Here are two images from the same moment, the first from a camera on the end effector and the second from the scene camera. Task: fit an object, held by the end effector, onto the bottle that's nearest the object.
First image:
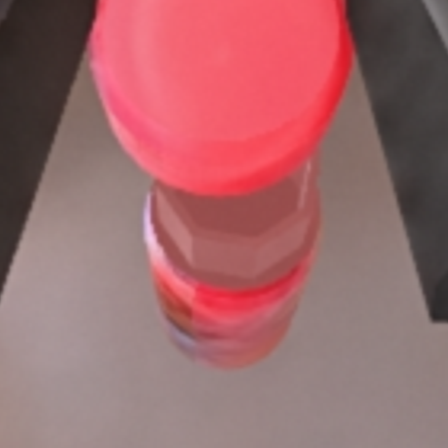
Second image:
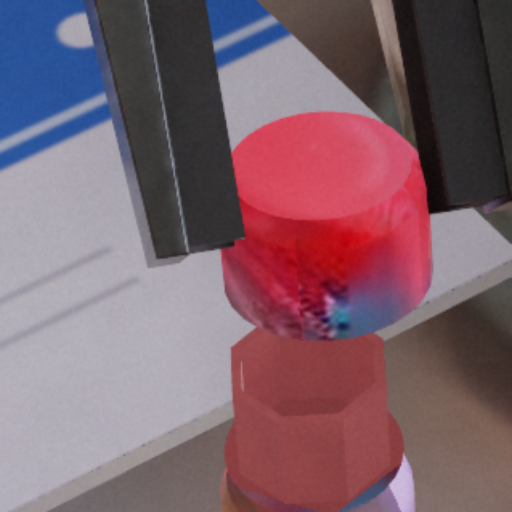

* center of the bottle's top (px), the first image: x=238, y=167
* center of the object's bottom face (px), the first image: x=219, y=80
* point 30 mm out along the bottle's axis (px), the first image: x=248, y=80
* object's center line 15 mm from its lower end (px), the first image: x=220, y=40
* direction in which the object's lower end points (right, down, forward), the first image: [0.03, 0.28, 0.96]
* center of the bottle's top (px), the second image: x=307, y=365
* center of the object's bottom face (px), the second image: x=327, y=277
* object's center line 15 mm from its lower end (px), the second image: x=321, y=190
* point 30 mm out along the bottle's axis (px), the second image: x=296, y=215
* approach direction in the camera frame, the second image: [0.12, 0.70, 0.70]
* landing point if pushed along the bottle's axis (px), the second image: x=334, y=381
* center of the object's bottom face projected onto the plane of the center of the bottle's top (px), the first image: x=216, y=140
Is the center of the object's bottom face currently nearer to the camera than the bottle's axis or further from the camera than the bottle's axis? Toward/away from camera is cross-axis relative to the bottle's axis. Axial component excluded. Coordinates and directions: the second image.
nearer
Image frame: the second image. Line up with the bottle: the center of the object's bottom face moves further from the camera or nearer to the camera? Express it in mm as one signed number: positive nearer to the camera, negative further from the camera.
-3
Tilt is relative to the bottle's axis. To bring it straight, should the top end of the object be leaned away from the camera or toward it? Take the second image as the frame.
Lean it 7 degrees toward the camera.
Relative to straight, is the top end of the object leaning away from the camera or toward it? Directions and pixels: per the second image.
It leans 7 degrees away from the camera.
